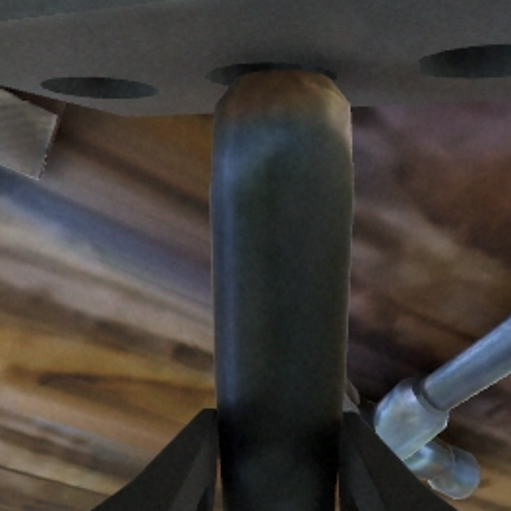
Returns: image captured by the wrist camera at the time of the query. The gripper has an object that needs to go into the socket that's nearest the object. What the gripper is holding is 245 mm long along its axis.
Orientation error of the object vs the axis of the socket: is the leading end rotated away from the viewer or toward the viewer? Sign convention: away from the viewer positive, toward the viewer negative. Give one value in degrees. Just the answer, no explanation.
2
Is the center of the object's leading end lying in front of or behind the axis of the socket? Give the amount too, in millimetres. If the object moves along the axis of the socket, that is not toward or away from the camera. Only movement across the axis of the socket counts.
9.8 mm in front
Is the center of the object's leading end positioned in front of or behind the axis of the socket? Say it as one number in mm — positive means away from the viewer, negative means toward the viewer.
-9.8
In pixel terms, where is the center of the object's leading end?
x=282, y=81
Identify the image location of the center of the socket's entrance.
x=271, y=77
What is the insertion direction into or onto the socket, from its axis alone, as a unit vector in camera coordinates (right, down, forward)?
[0.02, -0.99, -0.11]
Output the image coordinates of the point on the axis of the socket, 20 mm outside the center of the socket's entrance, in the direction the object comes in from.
x=270, y=173
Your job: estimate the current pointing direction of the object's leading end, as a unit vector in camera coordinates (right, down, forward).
[0.01, -1.00, -0.08]
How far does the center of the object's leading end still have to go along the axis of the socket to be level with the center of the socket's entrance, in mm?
2.9 mm
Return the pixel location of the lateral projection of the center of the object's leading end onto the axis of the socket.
x=270, y=91
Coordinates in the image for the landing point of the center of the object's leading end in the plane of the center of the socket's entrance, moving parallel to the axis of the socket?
x=282, y=66
